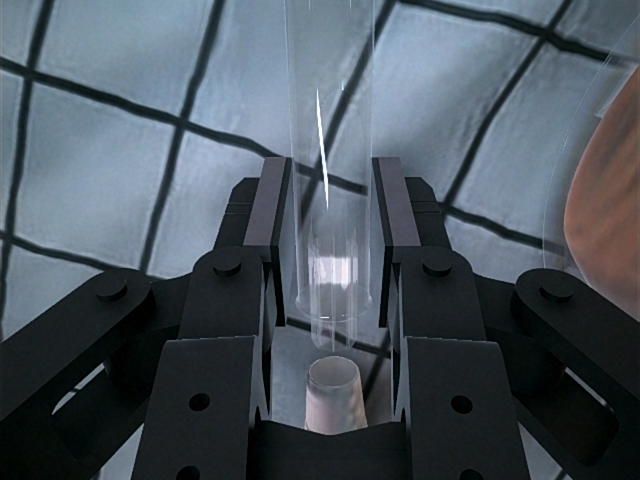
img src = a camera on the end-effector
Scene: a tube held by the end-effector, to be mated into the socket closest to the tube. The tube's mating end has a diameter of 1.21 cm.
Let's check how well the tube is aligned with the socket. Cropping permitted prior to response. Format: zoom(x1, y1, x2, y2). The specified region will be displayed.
zoom(180, 140, 470, 430)
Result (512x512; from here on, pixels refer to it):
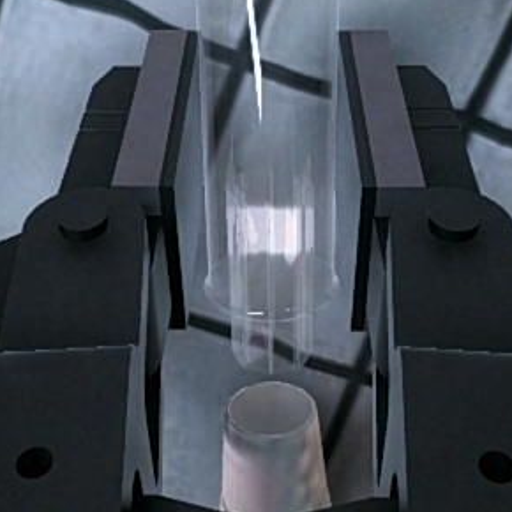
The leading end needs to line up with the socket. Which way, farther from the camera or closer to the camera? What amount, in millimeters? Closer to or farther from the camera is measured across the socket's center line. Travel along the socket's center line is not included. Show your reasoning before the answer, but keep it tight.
Leading end at [272, 350], socket at [270, 408]
Gap along the axis ≈ 8.5 mm
Pushed straight in, it lands at [274, 394]
Its miss has a component of 13.6 px farther from the camera
Scale that way ≈ 3.82 px/mm
Offset = 13.6 / 3.82 = 3.6 mm
Answer: closer, 3.6 mm
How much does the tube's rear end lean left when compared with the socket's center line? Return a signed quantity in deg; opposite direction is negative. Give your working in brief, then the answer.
Leading end at [272, 350]
50 mm back along its center line: [267, 48]
If it were straight, that would be at [258, 45]
The difference has a component of 9.2 px right
At about 7.25 px/mm, that's 9.2 / 7.25 = 1.3 mm
Its rear end leans asin(1.3 / 50) = 1° that way, so its leading end points left
Answer: -1
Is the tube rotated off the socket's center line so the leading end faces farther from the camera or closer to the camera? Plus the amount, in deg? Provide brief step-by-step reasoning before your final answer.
Leading end at [272, 350]
50 mm back along its center line: [267, 48]
If it were straight, that would be at [258, 45]
The difference has a component of 3.2 px closer to the camera
At about 1.82 px/mm, that's 3.2 / 1.82 = 1.8 mm
Its rear end leans asin(1.8 / 50) = 2° that way, so its leading end points farther from the camera
Answer: farther, 2 degrees
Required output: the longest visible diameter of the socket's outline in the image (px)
82 px
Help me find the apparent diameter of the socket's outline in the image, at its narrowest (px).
51 px
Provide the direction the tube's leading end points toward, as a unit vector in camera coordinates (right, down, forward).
[0.02, 0.91, 0.42]
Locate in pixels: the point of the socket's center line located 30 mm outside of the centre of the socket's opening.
[262, 241]
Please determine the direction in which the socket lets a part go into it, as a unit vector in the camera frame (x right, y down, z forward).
[0.05, 0.92, 0.39]
